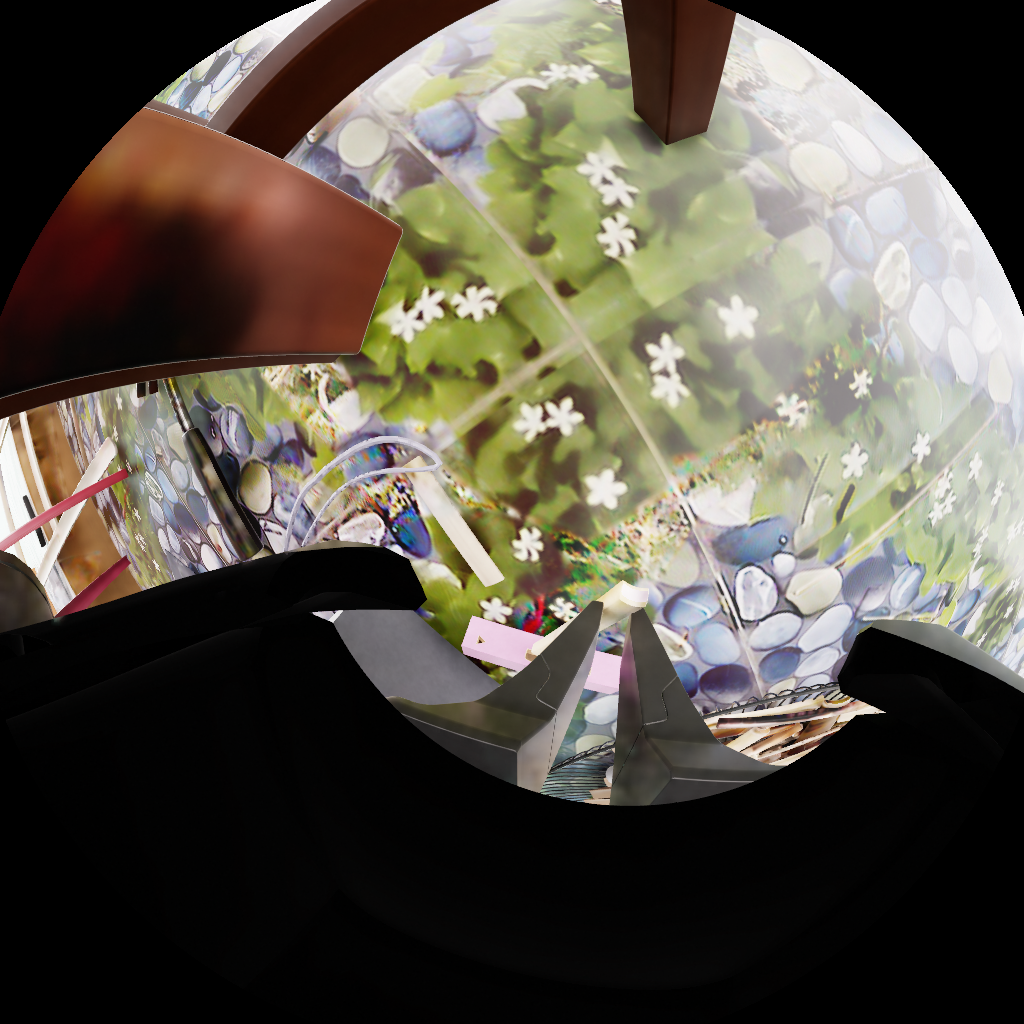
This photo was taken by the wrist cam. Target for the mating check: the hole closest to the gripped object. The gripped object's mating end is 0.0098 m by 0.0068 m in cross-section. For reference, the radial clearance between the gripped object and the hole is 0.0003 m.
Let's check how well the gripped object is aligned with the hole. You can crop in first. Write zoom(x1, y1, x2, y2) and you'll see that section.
zoom(470, 610, 570, 710)
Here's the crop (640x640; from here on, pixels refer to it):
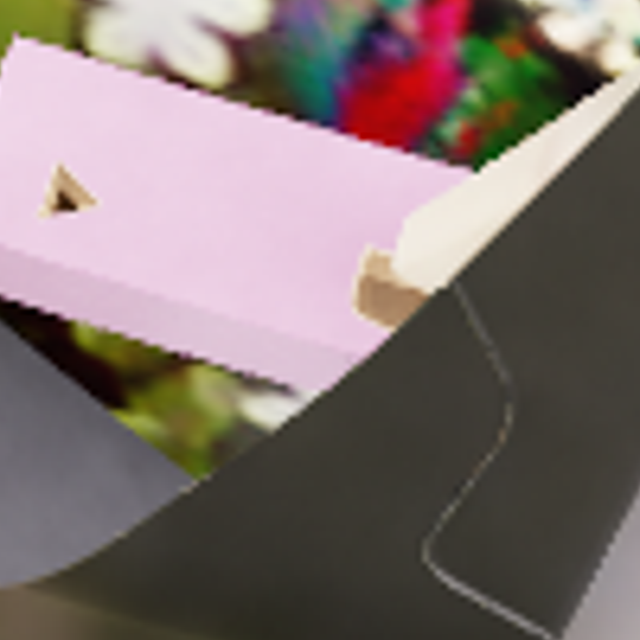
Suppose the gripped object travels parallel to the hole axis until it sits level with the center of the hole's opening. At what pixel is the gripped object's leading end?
(427, 287)
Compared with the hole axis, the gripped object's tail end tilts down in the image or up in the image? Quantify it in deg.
down, 6 deg
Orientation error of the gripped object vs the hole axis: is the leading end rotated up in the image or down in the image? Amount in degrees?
up, 6 deg
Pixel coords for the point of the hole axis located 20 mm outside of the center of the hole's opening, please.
(433, 255)
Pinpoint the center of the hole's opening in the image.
(408, 297)
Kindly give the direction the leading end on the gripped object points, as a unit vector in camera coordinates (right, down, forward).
[-0.14, 0.46, 0.88]
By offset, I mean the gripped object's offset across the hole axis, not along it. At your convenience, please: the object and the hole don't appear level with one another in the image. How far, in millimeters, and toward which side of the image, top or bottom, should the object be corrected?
Toward the bottom, 1.1 mm
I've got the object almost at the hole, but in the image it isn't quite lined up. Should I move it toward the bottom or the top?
bottom
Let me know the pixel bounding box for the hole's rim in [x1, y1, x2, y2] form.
[354, 252, 464, 335]
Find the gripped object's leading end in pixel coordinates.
(443, 261)
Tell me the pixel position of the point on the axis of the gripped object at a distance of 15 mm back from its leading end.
(476, 242)
